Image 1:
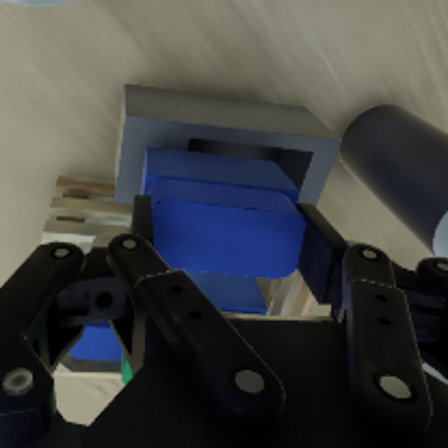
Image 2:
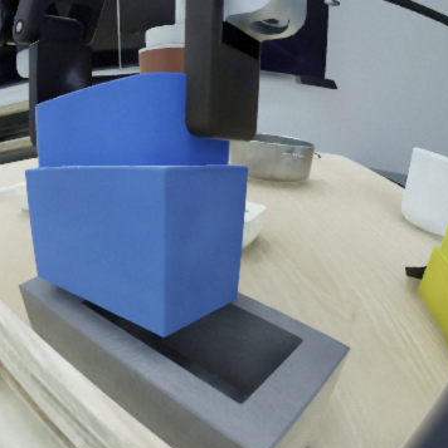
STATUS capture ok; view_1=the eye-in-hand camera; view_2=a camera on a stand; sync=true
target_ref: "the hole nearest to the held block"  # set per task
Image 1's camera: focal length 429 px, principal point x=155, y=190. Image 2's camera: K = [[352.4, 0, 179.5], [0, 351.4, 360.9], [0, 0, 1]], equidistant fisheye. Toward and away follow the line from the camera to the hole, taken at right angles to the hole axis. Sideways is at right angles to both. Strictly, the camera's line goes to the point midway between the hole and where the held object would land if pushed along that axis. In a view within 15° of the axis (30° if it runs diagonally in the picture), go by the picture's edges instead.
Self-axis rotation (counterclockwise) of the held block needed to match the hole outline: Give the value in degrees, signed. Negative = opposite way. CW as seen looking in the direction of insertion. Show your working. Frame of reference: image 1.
Across its leading end, its midline runs from x=142, y=176 to x=268, y=191
Matched to the hole, that would run from x=142, y=175 to x=267, y=192
So it's rolled about 1° counterclockwise
Final answer: -1
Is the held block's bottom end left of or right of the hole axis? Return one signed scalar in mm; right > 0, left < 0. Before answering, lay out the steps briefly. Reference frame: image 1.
Leading end at x=206, y=183, hole at x=245, y=173
Gap along the axis ≈ 6.1 mm
Pushed straight in, it lands at x=203, y=177
Its miss has a component of 39.3 px left
Scale that way ≈ 2.01 px/mm
Offset = 39.3 / 2.01 = 19.6 mm
Final answer: -19.6
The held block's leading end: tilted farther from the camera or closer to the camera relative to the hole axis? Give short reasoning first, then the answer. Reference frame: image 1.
If it were straight, the held block would be seen about 31° from end-on
It's seen about 22° from end-on
Its tail end leans 31 - 22 = 9° closer to the camera, so its leading end points farther from the camera
Final answer: farther
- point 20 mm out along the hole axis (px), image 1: x=255, y=193
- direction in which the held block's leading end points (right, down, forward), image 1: [-0.01, -0.38, 0.93]
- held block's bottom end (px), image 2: x=126, y=283
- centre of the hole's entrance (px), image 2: x=185, y=318
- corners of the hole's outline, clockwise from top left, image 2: x=80, y=302, x=150, y=266, x=304, y=339, x=241, y=405
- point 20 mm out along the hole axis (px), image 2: x=185, y=258
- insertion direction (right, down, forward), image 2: [0.01, 0.73, 0.69]
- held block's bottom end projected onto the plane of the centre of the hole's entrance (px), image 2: x=128, y=300
